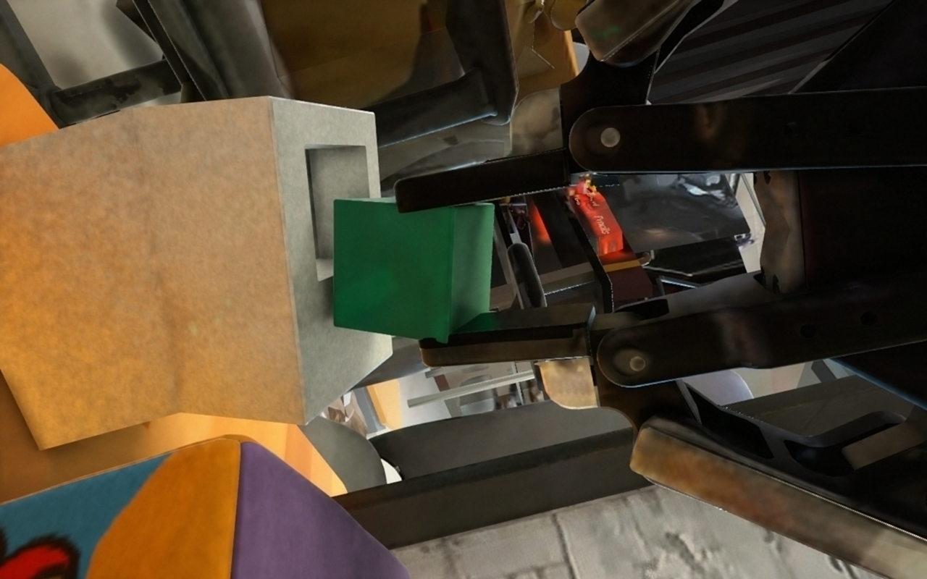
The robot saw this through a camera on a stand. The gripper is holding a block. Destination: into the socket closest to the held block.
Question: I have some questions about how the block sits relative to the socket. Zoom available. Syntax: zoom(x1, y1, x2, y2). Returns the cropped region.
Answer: zoom(150, 60, 530, 440)
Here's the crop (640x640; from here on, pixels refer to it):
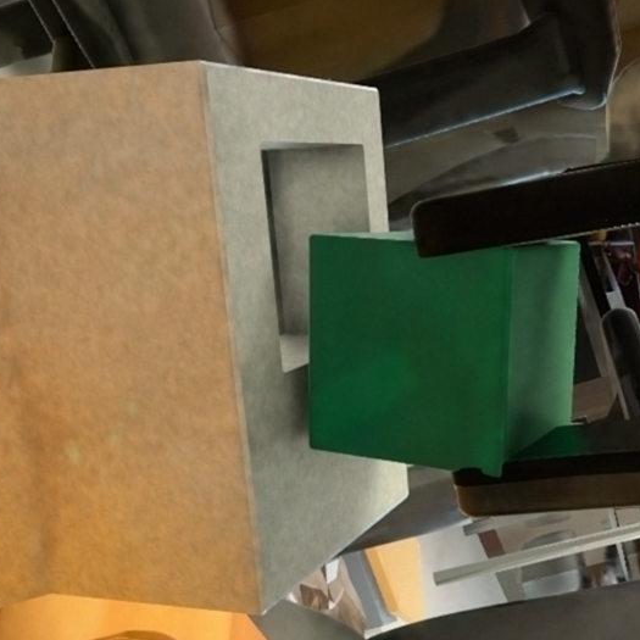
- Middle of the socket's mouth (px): [326, 249]
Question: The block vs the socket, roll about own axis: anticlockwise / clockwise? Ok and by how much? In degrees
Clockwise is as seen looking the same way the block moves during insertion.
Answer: 3° clockwise
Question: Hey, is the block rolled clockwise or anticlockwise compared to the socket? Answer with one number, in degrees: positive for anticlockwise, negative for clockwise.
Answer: -3
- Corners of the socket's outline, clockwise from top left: [259, 140], [363, 144], [378, 335], [283, 373]
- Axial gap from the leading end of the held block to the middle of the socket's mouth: 5 mm
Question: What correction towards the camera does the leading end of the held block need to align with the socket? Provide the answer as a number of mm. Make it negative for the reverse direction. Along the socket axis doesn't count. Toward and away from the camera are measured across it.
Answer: +1
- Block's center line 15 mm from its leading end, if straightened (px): [454, 332]
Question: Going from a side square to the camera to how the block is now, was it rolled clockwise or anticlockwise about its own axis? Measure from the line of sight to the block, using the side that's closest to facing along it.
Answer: Anticlockwise
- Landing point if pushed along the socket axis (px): [332, 332]
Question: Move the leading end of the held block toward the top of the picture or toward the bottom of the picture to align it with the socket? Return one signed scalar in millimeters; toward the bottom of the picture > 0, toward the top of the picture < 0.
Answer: -12
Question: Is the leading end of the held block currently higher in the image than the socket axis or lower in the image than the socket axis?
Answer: Lower
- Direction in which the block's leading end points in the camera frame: [-0.94, -0.10, 0.33]
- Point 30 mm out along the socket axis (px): [518, 245]
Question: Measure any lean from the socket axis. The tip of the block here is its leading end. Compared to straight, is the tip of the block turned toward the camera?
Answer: No
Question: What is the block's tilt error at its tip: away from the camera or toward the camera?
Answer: The tip is off by 3° away from the camera.
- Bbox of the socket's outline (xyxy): [259, 140, 378, 373]
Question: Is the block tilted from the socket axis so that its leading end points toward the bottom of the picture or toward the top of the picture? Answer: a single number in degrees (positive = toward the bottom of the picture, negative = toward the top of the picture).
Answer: -4
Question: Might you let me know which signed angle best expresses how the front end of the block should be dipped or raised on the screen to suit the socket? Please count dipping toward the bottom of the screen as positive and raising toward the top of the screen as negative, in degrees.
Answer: +4°
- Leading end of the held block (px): [361, 332]
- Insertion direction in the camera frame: [-0.96, -0.02, 0.29]
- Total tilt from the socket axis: 5°
